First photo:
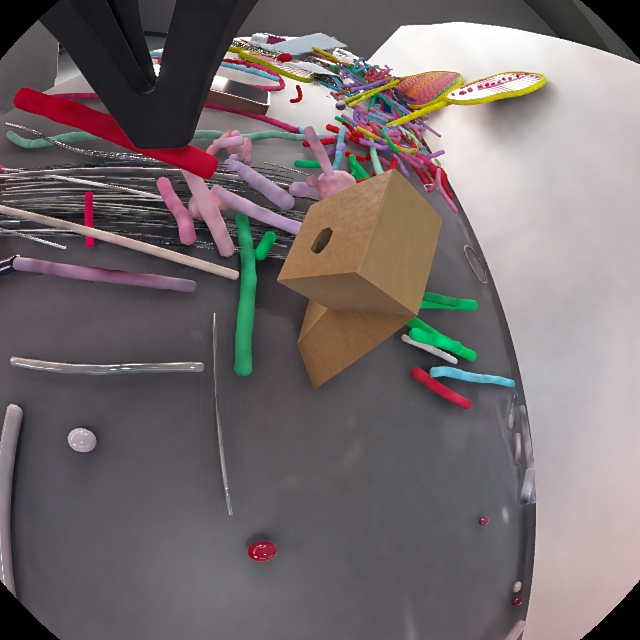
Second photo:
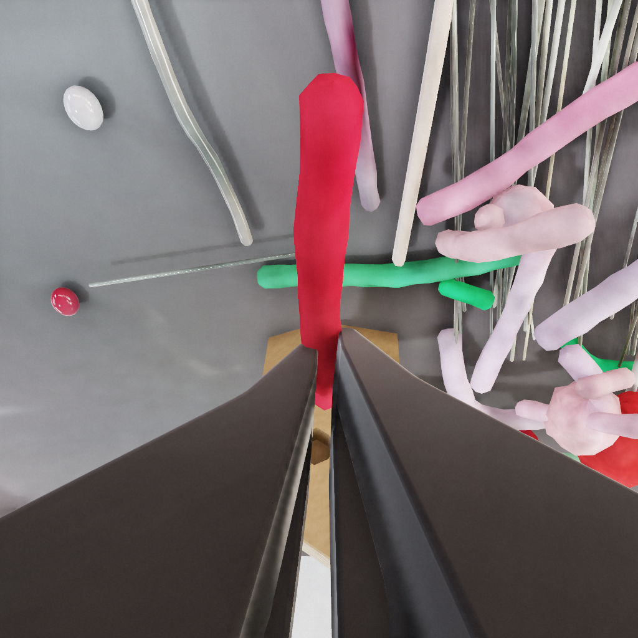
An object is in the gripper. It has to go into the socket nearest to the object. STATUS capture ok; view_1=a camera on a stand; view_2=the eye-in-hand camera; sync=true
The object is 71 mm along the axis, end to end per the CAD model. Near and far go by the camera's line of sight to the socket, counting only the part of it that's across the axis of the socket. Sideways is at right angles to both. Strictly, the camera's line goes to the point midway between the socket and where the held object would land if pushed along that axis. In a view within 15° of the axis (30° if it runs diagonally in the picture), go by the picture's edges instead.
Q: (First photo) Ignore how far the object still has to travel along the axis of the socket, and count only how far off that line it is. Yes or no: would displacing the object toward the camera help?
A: Yes
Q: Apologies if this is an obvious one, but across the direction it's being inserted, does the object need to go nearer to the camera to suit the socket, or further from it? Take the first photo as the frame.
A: nearer
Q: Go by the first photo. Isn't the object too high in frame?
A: Yes
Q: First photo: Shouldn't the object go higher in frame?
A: No
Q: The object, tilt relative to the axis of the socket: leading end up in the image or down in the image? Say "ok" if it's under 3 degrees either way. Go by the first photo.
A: Up
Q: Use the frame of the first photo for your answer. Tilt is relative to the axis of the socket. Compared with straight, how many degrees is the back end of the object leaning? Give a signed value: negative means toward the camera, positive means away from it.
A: +2°
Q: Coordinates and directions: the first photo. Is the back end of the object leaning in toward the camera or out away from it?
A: away
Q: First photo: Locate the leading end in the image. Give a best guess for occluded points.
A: (216, 170)
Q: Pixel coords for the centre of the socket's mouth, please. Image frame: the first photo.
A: (321, 240)
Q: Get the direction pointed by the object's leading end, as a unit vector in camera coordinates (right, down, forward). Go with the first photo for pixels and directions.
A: [0.80, 0.34, 0.48]
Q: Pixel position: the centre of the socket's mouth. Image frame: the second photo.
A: (315, 446)
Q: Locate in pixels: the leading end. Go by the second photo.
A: (325, 399)
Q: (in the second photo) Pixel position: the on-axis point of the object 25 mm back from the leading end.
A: (327, 335)
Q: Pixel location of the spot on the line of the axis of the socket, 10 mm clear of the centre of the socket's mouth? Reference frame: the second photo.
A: (315, 434)
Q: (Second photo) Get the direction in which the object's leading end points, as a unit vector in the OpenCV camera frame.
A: [0.00, 0.55, 0.84]
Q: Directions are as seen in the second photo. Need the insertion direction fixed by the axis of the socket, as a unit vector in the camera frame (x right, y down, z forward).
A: [0.00, 0.48, 0.87]
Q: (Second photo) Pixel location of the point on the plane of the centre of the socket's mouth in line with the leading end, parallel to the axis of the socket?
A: (323, 446)
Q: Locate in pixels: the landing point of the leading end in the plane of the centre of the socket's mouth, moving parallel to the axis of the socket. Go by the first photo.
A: (321, 236)
